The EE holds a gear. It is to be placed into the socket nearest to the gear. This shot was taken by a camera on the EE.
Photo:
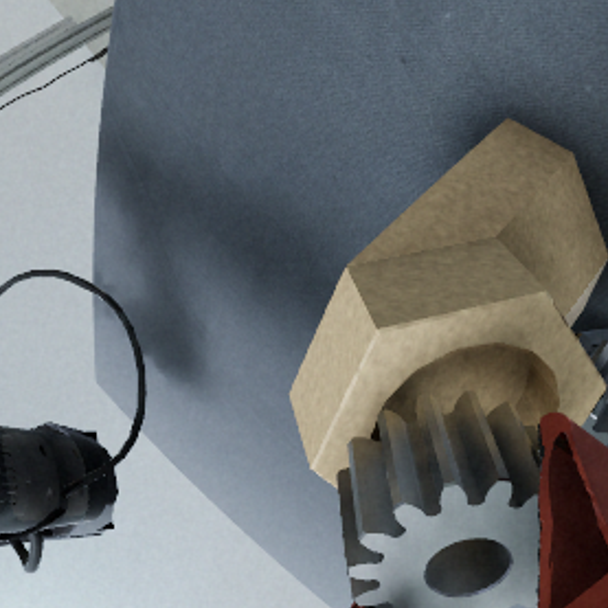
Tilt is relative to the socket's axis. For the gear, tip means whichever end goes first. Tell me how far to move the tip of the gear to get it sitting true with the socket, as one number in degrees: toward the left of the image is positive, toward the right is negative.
8°
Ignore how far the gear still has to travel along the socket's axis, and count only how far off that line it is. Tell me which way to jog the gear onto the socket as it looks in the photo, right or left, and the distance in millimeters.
Right, 9.6 millimeters
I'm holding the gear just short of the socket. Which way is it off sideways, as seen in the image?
Left.
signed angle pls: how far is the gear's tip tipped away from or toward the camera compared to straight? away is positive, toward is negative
+7°
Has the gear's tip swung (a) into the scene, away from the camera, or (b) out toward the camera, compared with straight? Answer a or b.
a
